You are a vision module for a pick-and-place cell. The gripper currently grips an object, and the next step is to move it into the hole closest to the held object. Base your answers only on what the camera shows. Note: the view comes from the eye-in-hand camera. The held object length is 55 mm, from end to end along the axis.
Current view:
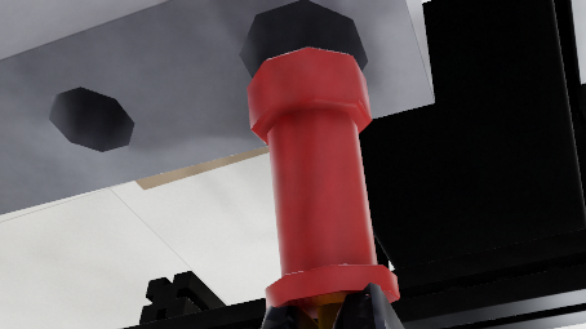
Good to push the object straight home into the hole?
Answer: No. Tilt the object's tail end 10° left and 20° toward the camera, pivoting on its leading end. Then push it straight in.
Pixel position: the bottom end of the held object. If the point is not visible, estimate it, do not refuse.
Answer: [306, 78]
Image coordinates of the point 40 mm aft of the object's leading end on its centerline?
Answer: [334, 306]
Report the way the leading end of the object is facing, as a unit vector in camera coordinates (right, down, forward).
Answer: [-0.11, -0.95, 0.30]
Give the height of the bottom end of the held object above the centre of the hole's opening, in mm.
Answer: 6.5 mm
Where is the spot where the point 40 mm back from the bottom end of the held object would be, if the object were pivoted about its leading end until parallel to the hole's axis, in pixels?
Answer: [292, 268]
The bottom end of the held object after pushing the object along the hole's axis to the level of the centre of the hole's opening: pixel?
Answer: [307, 55]
